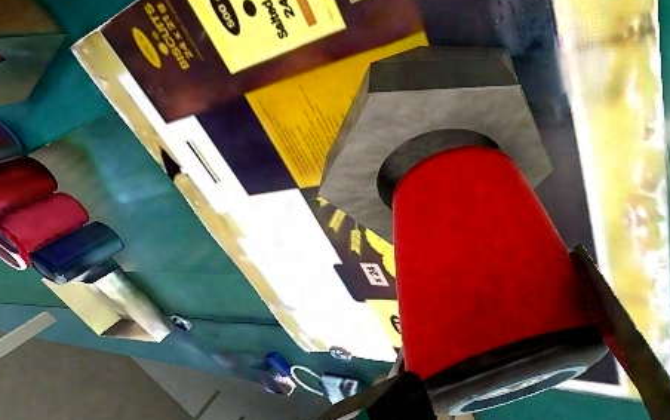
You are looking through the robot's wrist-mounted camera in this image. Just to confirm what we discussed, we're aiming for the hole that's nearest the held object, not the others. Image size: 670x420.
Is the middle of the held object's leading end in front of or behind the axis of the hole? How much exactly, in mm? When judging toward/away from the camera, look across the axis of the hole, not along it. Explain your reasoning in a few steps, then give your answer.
Leading end at (457, 193), hole at (444, 181)
Gap along the axis ≈ 10.0 mm
Pushed straight in, it lands at (454, 180)
Its miss has a component of 1.2 px away from the viewer
Scale that way ≈ 1.12 px/mm
Offset = 1.2 / 1.12 = 1.1 mm
Final answer: Behind, 1.1 mm
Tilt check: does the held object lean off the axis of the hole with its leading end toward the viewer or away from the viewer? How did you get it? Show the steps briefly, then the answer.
Leading end at (457, 193)
50 mm back along its center line: (484, 279)
If it were straight, that would be at (480, 279)
The difference has a component of 1.8 px away from the viewer
At about 0.98 px/mm, that's 1.8 / 0.98 = 1.8 mm
Its tail end leans asin(1.8 / 50) = 2° that way, so its leading end points toward the viewer
Final answer: Toward
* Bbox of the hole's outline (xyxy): [376, 128, 507, 222]
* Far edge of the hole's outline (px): (454, 219)
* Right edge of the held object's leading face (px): (518, 176)
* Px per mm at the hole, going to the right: 1.7
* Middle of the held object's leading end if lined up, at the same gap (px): (447, 194)
